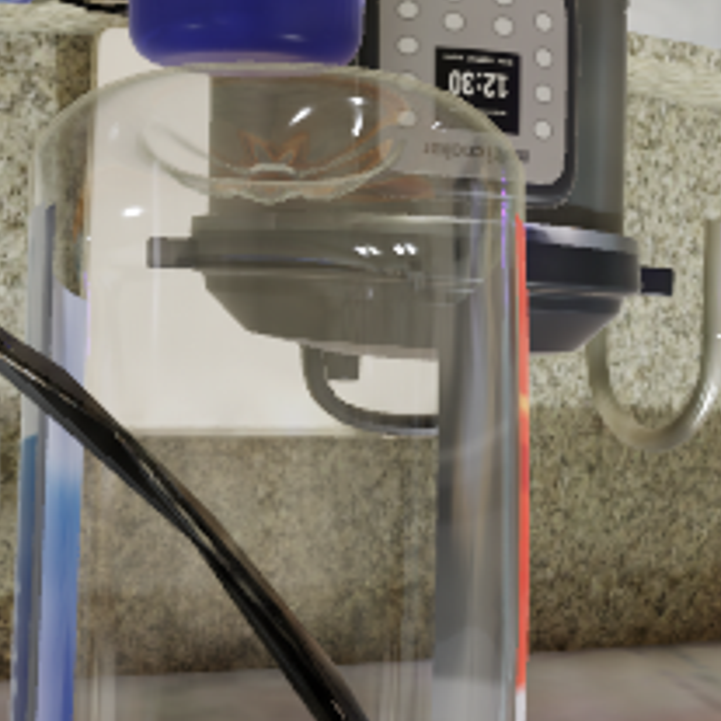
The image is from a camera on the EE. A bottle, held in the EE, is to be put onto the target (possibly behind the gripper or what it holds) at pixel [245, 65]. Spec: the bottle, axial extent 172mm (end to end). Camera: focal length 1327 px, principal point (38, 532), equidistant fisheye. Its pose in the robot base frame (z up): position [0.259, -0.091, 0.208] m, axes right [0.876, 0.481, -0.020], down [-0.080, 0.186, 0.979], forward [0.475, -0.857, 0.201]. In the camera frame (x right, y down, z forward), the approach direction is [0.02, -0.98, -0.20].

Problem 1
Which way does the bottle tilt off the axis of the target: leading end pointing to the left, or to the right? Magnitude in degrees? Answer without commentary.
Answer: 1° left

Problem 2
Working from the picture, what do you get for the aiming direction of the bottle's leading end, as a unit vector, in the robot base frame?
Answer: [0.15, -0.23, -0.96]

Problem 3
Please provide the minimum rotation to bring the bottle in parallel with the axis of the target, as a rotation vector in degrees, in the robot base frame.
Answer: [13, 9, 0]

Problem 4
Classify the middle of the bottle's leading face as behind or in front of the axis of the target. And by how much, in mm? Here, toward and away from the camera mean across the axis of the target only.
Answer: Hard to tell from this view: somewhere between 3.0 mm in front and 10.0 mm behind. I'd look again from closer, or from another side.

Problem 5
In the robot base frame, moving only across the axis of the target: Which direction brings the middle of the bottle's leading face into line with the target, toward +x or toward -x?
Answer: -x

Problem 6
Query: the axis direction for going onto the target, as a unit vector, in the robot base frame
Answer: [0.00, 0.00, -1.00]

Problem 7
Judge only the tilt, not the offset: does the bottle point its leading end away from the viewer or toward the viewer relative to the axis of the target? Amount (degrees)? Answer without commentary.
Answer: 16° away

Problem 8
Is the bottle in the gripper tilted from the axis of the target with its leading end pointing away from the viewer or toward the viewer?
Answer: away
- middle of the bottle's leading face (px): (270, 132)
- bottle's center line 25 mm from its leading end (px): (271, 312)
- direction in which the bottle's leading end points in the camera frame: [0.04, -1.00, 0.07]
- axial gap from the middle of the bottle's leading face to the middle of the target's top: 8.3 mm
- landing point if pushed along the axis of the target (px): (272, 71)
